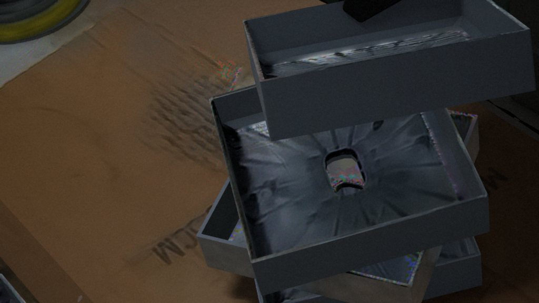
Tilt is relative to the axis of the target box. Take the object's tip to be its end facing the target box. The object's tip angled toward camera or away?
toward
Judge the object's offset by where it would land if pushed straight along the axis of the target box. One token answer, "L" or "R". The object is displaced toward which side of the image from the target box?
R
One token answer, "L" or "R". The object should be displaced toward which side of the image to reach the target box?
L
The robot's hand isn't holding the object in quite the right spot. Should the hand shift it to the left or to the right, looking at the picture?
It should shift it to the left.
